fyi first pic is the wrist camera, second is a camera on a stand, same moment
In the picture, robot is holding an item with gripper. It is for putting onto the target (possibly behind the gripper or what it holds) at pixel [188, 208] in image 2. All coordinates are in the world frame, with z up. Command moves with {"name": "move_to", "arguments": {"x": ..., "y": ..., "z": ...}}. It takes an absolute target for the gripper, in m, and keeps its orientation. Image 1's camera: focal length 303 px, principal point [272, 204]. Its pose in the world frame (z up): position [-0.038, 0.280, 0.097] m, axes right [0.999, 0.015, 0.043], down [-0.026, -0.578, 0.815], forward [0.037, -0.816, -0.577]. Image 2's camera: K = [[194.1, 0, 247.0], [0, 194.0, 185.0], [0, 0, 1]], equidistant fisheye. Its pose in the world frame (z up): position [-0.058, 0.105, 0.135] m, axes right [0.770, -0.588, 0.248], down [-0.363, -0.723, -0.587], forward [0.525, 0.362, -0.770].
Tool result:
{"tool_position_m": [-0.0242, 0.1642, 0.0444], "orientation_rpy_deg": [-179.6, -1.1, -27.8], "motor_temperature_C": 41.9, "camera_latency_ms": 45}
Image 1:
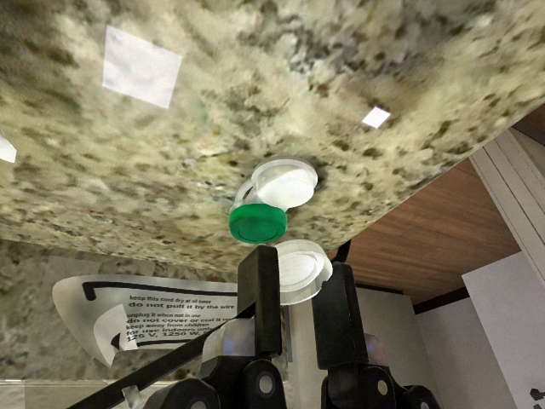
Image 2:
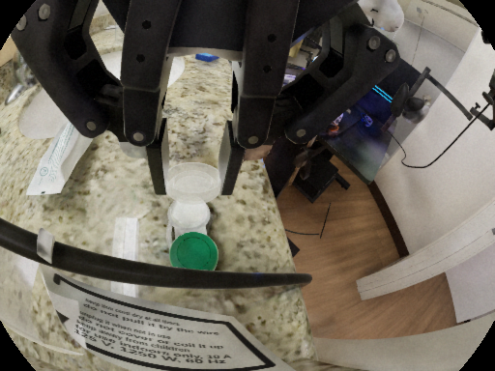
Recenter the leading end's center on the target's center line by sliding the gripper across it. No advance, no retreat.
{"name": "move_to", "arguments": {"x": -0.0240, "y": 0.1698, "z": 0.0444}}
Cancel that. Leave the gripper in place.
{"name": "move_to", "arguments": {"x": -0.0242, "y": 0.1642, "z": 0.0444}}
